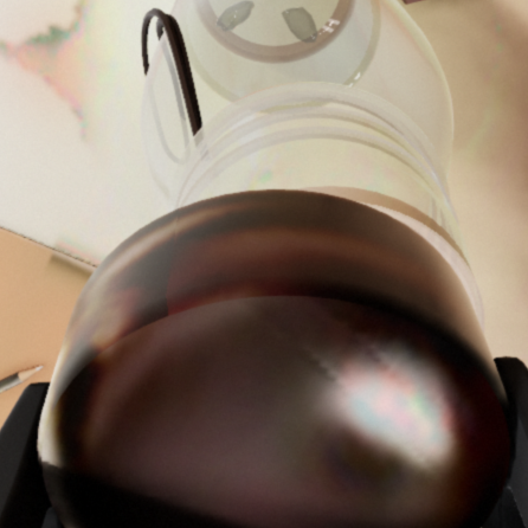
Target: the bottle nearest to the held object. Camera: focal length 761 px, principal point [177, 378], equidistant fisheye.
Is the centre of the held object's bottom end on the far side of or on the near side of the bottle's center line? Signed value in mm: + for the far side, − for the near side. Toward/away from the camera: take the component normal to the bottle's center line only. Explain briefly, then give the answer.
Leading end at [273, 374], bottle at [326, 348]
Gap along the axis ≈ 9.7 mm
Pushed straight on, it lands at [272, 329]
Its miss has a component of 22.8 px to the near side
Scale that way ≈ 5.63 px/mm
Offset = 22.8 / 5.63 = 4.0 mm
Answer: -4.0
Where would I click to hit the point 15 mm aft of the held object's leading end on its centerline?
[276, 459]
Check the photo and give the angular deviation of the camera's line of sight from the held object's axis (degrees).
40
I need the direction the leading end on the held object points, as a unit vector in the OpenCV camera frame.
[0.07, -0.65, 0.75]
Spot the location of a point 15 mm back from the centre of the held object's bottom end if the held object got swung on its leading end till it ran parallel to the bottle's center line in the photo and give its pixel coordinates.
[274, 459]
